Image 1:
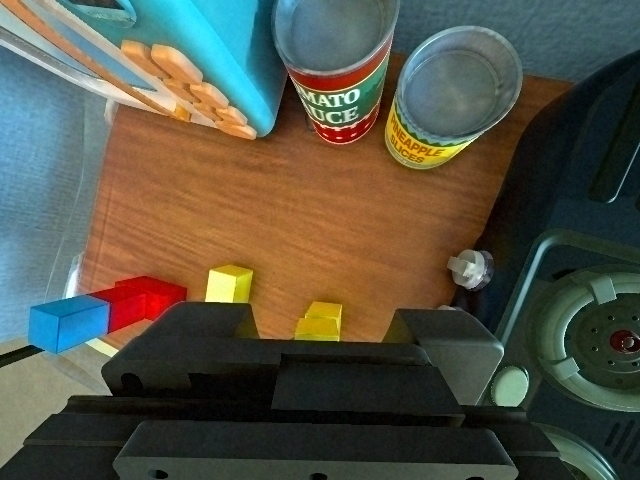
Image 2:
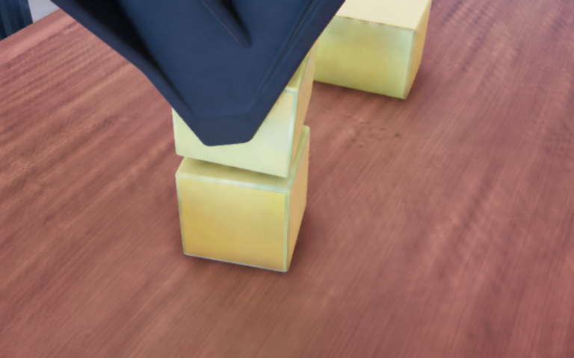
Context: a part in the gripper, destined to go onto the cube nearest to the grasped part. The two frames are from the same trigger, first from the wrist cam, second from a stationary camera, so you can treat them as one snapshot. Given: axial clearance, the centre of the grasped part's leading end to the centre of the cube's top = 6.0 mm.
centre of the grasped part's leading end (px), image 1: (316, 336)
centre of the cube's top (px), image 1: (321, 332)
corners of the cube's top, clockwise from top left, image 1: (304, 313), (339, 317), (337, 352), (303, 346)
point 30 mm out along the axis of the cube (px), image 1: (313, 354)
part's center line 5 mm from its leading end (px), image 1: (316, 339)
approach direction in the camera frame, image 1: [0.18, -0.04, 0.98]
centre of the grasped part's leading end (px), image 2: (246, 123)
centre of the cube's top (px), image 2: (245, 148)
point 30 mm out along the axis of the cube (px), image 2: (243, 45)
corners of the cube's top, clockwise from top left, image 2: (207, 110), (311, 124), (291, 191), (173, 174)
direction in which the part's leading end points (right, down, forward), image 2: [-0.07, 0.62, 0.78]
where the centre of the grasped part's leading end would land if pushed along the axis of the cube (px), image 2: (246, 142)
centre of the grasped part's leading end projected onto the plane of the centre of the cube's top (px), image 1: (318, 332)
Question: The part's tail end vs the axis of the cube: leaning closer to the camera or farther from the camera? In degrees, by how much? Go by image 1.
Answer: closer, 8°
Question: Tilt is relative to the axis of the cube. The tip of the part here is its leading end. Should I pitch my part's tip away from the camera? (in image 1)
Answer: No.
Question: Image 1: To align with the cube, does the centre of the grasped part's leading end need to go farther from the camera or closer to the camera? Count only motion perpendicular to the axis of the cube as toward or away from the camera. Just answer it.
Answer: closer
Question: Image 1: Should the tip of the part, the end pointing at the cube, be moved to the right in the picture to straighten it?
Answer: Yes
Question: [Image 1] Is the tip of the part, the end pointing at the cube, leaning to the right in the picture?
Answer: No
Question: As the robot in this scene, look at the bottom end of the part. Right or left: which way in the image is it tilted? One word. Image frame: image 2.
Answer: left
